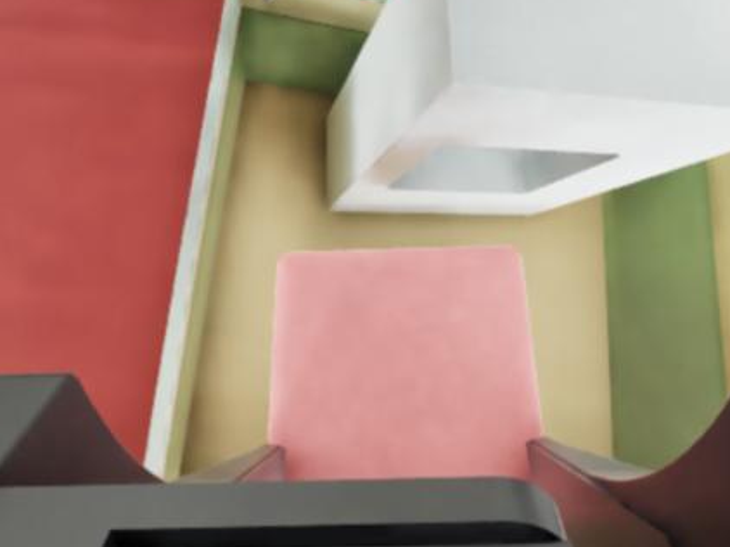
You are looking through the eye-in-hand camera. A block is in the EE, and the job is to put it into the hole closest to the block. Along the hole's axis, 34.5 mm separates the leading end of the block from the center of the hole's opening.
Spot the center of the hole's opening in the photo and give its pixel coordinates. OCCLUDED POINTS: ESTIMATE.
[491, 173]
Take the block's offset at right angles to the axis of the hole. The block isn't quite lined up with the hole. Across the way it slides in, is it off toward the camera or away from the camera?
toward
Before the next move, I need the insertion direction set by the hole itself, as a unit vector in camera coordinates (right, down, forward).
[-0.03, -0.97, 0.25]
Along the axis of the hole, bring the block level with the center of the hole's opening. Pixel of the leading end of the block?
[394, 160]
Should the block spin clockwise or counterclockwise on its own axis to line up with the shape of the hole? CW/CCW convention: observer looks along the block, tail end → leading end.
clockwise
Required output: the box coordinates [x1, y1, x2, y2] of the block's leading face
[278, 242, 519, 289]
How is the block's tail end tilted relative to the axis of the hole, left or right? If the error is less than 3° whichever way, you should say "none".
none
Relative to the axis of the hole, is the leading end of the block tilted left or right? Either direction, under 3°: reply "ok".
ok
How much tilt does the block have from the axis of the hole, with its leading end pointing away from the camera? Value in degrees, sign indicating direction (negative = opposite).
7.6
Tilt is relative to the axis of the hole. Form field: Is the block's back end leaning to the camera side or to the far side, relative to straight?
The back end leans 7.6° to the camera side.
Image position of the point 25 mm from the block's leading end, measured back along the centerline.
[401, 357]
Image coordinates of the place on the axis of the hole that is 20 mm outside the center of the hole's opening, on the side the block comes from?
[496, 229]
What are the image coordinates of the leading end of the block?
[398, 269]
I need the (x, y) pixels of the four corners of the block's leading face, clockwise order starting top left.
[278, 249], [519, 242], [483, 284], [312, 289]
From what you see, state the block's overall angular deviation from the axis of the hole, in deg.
7.6
